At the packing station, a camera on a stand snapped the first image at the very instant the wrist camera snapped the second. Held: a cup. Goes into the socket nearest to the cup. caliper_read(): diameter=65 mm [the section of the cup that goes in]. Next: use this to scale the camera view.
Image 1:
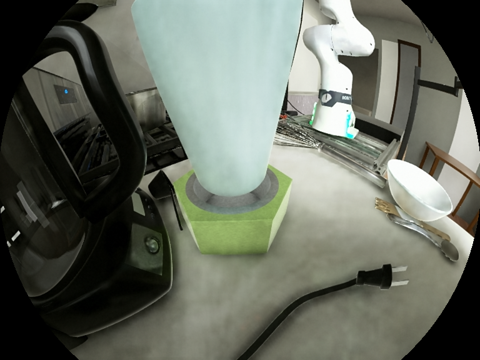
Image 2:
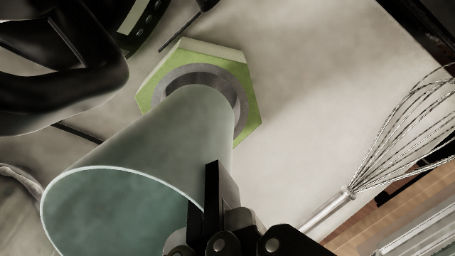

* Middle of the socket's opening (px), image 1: (231, 180)
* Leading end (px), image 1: (231, 171)
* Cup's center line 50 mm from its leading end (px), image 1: (226, 117)
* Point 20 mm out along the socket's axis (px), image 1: (230, 160)
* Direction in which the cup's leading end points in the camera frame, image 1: [0.04, 0.69, 0.72]
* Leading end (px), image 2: (200, 115)
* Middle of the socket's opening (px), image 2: (200, 110)
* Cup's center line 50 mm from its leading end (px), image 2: (182, 149)
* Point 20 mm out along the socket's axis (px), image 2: (199, 121)
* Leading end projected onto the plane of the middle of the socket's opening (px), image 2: (200, 110)
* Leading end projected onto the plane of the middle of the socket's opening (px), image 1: (232, 180)
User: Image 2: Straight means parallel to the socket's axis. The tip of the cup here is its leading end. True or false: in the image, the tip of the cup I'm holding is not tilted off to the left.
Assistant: True
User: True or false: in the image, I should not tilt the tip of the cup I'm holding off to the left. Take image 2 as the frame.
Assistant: False
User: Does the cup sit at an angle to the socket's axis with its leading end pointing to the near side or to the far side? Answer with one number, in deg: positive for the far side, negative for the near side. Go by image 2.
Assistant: -3.3
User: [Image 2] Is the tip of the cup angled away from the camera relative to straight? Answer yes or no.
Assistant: no
